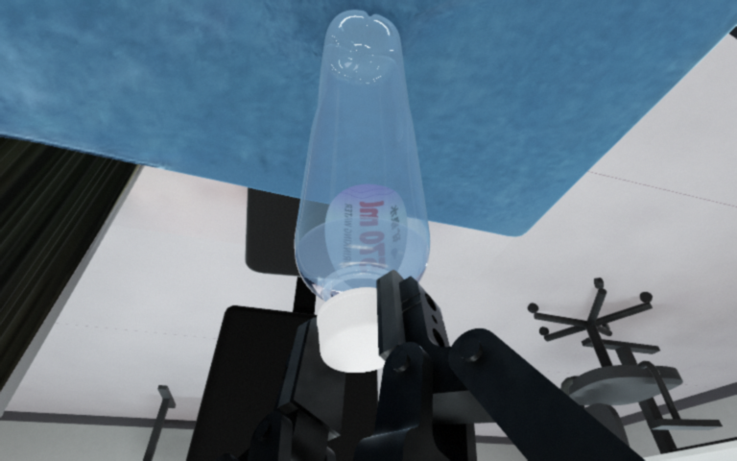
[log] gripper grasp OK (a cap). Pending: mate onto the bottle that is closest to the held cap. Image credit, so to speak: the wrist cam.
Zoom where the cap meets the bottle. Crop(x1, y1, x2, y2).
crop(250, 230, 430, 410)
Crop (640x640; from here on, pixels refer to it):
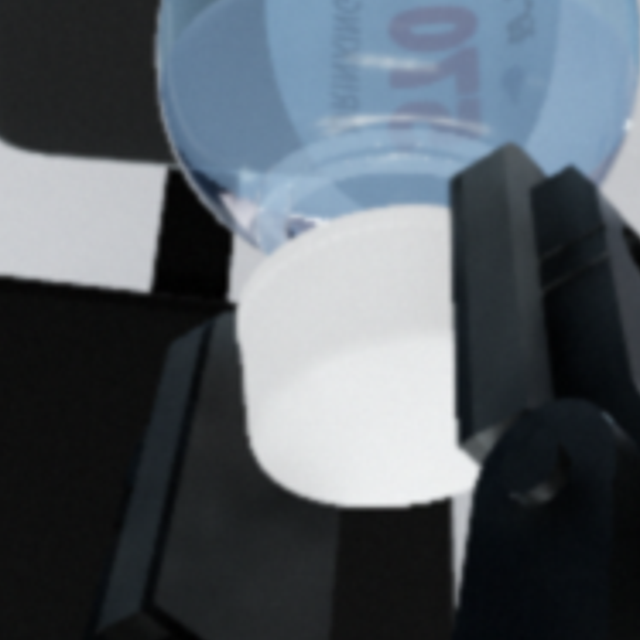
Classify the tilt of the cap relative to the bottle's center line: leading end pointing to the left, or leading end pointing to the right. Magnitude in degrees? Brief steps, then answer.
Leading end at (389, 304)
10 mm back along its center line: (402, 386)
If it were straight, that would be at (388, 395)
The difference has a component of 14.4 px to the right
At about 9.98 px/mm, that's 14.4 / 9.98 = 1.4 mm
Its rear end leans asin(1.4 / 10) = 8° that way, so its leading end points to the left
Final answer: 8° left
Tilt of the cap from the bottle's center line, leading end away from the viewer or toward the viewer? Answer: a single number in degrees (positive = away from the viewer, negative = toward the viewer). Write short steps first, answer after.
If it were straight, the cap would be seen about 64° from end-on
It's seen about 54° from end-on
Its rear end leans 64 - 54 = 10° toward the viewer, so its leading end points away from the viewer
Final answer: 10
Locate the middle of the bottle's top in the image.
(397, 234)
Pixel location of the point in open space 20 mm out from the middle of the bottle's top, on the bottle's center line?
(396, 408)
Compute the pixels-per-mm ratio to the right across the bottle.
9.0
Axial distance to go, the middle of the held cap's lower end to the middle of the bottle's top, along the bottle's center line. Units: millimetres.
9.3 mm
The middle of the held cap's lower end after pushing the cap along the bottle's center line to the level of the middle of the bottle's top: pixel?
(389, 226)
